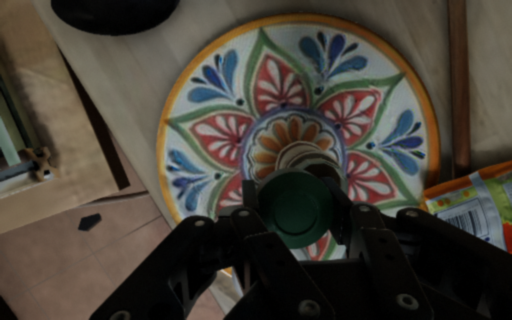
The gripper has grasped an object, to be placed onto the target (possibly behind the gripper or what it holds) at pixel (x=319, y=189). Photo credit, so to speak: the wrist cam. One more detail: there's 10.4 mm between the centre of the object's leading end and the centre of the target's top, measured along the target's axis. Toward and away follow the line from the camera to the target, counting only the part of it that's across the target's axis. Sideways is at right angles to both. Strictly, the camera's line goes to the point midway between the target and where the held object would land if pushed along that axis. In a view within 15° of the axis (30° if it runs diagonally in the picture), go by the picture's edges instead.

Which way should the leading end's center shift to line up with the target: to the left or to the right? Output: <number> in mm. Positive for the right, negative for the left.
18
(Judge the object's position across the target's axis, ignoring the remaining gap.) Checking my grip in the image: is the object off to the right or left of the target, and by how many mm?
Left, 18 mm
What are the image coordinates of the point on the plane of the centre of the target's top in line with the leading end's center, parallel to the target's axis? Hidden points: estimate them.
[287, 197]
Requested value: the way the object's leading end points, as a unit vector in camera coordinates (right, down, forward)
[-0.06, -0.17, 0.98]
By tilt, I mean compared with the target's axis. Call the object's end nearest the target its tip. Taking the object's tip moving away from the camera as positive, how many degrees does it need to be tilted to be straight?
4°
